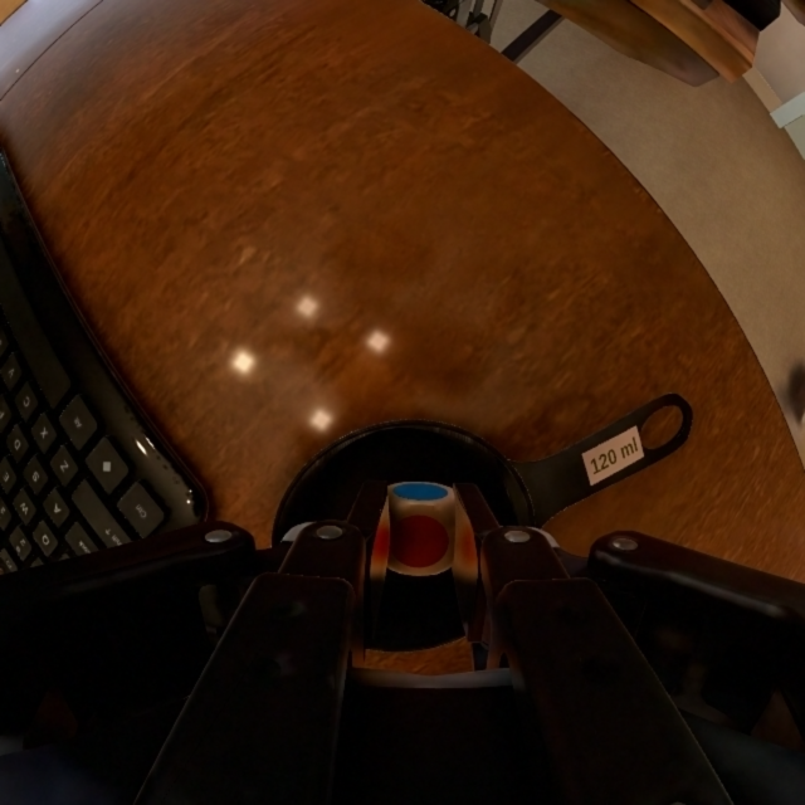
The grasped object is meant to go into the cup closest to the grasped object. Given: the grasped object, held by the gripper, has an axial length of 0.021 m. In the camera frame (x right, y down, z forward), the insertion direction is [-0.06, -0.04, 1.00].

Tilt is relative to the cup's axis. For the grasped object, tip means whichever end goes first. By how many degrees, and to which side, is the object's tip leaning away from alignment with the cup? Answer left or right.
6 degrees, right

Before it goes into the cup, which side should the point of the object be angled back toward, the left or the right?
It should be angled back toward the left.

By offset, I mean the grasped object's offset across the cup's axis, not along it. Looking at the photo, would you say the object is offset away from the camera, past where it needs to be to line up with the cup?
No

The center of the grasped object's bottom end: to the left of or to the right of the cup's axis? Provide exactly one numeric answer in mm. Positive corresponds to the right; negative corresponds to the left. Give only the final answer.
+7

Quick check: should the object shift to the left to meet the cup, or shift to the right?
It should shift to the left.
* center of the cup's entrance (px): [404, 550]
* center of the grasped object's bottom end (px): [418, 513]
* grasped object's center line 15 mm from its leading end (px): [418, 532]
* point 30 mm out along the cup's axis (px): [412, 596]
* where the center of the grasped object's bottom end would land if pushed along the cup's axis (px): [417, 510]
